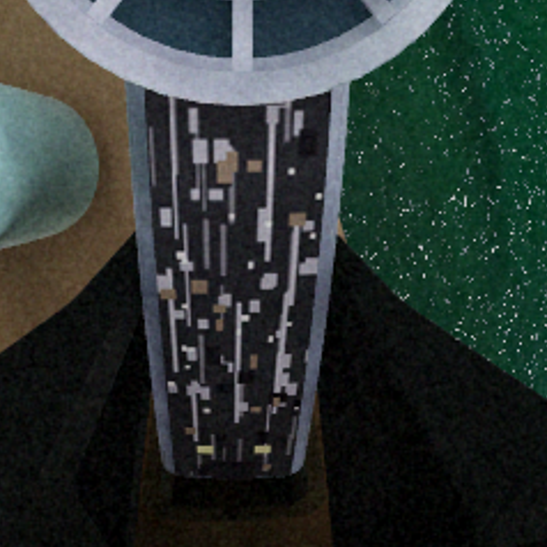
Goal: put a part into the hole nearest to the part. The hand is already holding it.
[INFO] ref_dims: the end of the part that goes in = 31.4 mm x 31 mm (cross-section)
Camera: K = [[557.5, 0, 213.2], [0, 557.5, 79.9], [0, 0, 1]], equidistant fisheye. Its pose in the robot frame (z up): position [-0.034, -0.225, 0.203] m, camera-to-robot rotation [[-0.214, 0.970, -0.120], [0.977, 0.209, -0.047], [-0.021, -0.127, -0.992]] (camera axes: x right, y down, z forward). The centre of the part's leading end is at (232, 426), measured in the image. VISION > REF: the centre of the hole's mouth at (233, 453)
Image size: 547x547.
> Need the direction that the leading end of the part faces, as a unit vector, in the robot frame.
[0.89, 0.20, -0.41]
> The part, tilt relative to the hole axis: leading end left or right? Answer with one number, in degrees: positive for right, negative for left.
0
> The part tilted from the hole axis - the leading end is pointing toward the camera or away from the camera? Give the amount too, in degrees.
away, 4 deg
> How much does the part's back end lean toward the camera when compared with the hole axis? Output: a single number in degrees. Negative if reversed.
4
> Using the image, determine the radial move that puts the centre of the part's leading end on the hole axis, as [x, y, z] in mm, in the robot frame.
[-0.1, 0.2, 0.0]
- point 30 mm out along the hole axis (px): (234, 368)
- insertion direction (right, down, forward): [0.02, 0.97, 0.22]
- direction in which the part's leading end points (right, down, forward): [0.01, 0.96, 0.29]
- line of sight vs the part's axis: 37 deg
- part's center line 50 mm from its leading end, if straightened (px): (232, 247)
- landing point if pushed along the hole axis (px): (232, 453)
